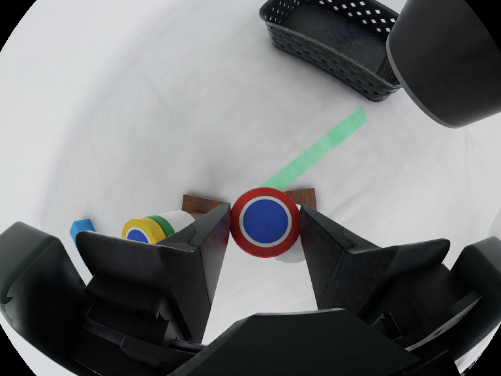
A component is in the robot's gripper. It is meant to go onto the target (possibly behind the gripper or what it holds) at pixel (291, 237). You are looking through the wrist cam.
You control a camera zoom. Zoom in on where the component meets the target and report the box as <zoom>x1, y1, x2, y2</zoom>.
<zoom>170, 120, 370, 320</zoom>
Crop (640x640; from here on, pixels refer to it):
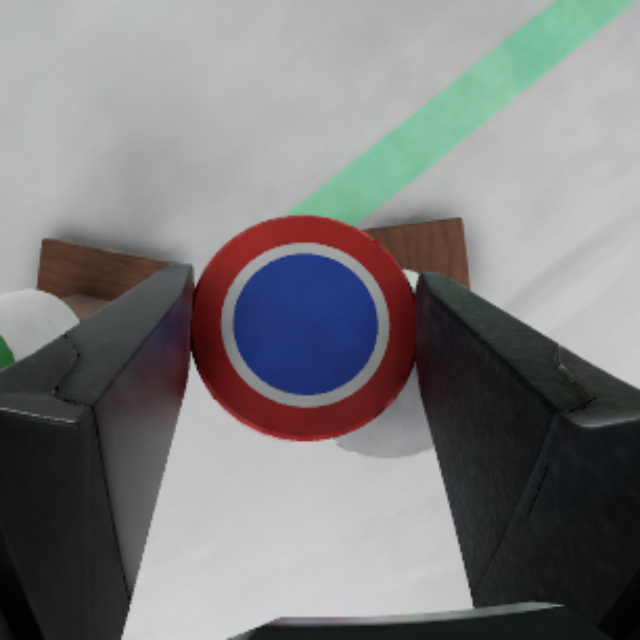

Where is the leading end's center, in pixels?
[300, 337]

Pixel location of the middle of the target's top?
[390, 377]

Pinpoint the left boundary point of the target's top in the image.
[297, 374]

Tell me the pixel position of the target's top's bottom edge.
[385, 463]

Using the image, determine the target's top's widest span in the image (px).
184

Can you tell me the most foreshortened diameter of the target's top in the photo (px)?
176

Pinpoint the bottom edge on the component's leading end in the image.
[302, 443]

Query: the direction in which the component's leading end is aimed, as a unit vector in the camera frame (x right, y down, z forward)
[-0.01, 0.38, 0.93]

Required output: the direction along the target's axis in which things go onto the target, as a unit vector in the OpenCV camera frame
[0.20, -0.01, 0.98]

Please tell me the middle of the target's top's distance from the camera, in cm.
13.8 cm

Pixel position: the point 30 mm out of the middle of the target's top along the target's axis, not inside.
[390, 422]

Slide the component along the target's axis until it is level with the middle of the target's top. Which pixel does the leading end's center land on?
[310, 322]

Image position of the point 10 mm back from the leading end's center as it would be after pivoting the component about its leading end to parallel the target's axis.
[292, 348]

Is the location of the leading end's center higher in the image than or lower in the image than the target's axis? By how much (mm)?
11.6 mm higher

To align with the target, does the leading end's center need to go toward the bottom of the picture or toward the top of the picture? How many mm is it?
11.6 mm down

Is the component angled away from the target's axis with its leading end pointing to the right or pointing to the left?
left

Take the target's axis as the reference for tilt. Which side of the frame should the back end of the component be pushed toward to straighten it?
Left

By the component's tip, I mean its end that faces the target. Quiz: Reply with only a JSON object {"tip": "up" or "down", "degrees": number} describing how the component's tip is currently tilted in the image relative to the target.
{"tip": "down", "degrees": 23}

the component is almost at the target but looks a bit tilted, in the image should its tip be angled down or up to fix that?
its tip should be angled up.

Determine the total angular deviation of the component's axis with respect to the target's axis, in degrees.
26
